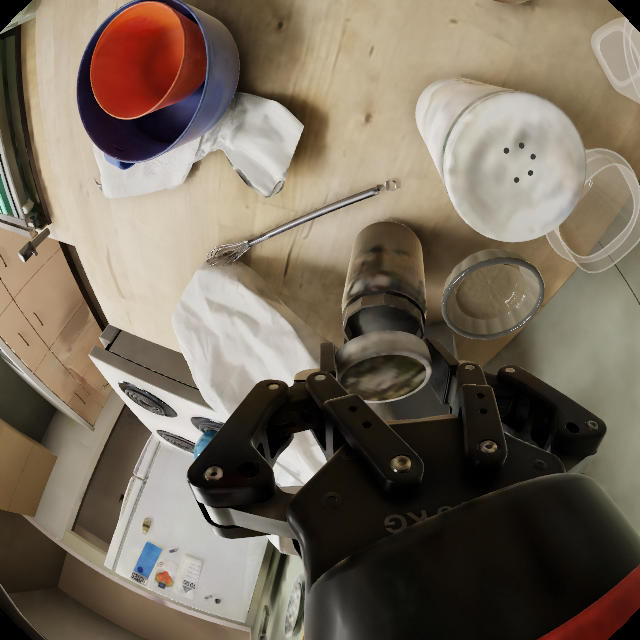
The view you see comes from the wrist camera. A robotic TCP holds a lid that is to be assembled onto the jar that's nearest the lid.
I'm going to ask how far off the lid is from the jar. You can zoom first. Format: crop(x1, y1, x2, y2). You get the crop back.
crop(300, 270, 440, 410)
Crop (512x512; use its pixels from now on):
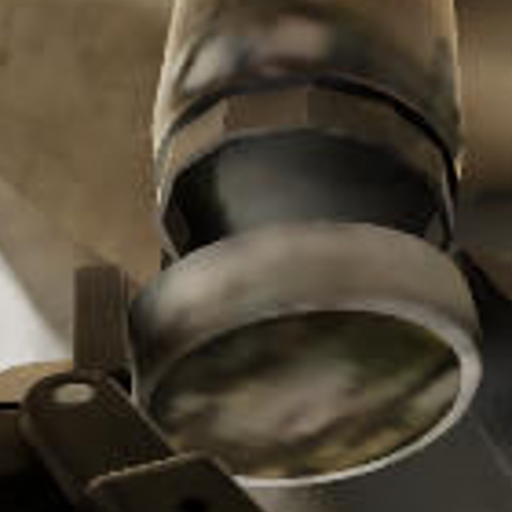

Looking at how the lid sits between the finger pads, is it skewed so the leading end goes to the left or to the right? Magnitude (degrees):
1.3 degrees right

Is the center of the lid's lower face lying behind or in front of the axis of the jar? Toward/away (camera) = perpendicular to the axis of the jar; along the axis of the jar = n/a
behind

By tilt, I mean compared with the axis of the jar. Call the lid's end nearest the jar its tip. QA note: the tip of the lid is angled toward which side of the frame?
Left
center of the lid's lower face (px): (296, 337)
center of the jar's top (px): (302, 230)
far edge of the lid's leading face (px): (287, 428)
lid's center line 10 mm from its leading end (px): (304, 393)
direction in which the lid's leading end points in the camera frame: [0.01, -0.73, 0.68]
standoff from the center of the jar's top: 19.4 mm
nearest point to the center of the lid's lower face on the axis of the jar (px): (294, 329)
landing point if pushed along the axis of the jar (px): (304, 238)
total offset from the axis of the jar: 2.0 mm
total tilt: 10.9 degrees
